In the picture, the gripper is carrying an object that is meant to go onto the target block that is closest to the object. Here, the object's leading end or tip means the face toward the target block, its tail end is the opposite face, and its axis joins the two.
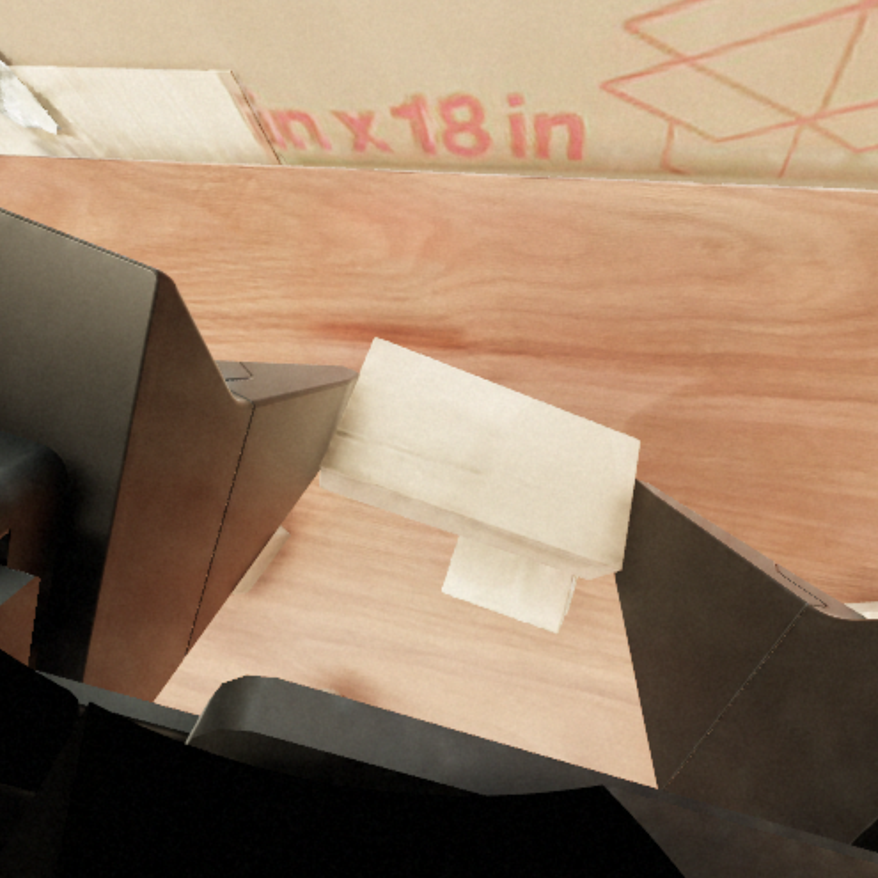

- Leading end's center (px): [477, 473]
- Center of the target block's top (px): [514, 553]
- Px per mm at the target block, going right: 4.1
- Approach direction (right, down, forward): [0.21, 0.18, 0.96]
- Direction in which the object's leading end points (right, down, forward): [-0.28, 0.36, 0.89]
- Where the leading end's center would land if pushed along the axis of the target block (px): [491, 481]
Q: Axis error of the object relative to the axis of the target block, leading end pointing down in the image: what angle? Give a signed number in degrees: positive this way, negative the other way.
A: 11
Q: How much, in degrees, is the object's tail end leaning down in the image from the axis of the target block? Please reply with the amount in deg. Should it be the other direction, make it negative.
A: -11
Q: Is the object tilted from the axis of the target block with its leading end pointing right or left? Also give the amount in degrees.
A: Left, 28°
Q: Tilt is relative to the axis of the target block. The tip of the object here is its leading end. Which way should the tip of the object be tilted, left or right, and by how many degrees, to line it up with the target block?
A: Right, 28 degrees
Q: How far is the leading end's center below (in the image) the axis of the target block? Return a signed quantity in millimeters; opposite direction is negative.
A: -18
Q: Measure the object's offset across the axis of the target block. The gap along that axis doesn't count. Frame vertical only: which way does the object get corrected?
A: Toward the bottom
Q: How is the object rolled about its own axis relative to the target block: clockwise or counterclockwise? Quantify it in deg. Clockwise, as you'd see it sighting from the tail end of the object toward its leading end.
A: Counterclockwise, 1°
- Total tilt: 30°
